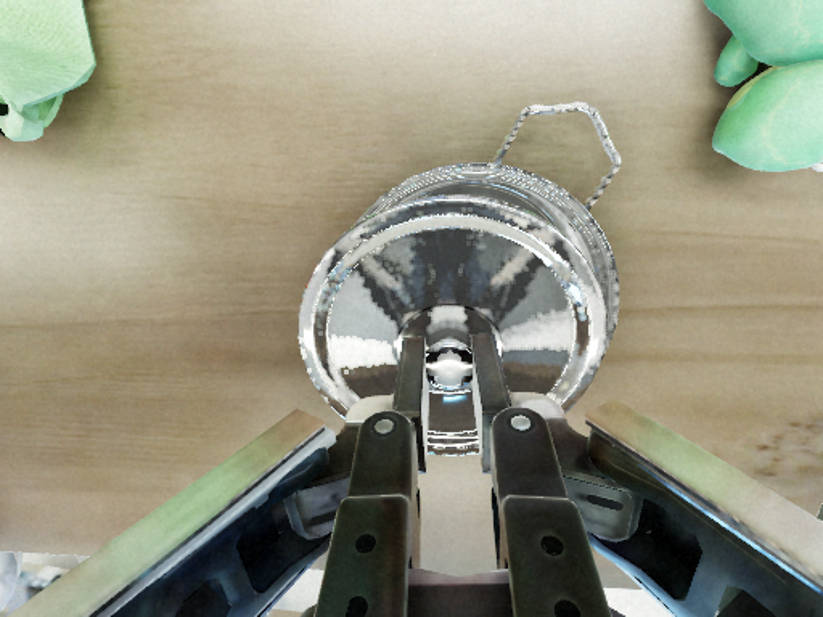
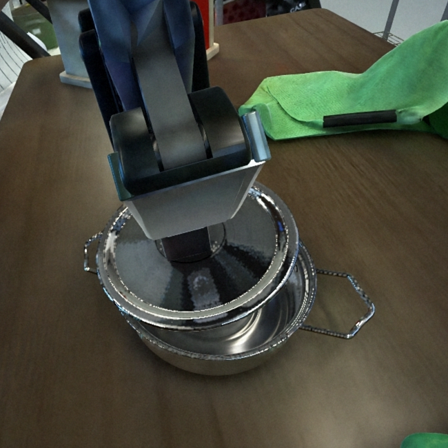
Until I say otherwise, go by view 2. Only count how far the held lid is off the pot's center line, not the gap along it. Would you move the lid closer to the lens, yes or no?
Yes
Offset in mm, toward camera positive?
-6 mm
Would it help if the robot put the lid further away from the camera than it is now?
No
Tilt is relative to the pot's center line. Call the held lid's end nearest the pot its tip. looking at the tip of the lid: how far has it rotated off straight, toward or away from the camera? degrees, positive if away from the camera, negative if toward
+2°
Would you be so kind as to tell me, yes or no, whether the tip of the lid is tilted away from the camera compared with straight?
Yes
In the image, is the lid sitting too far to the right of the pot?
No
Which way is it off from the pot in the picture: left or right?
Left
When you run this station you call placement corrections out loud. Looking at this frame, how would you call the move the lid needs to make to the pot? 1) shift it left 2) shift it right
2
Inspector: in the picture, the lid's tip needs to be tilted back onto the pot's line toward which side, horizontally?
Left
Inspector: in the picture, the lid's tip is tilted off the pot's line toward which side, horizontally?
Right
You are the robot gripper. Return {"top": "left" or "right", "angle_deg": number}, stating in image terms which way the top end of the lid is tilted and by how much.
{"top": "left", "angle_deg": 8}
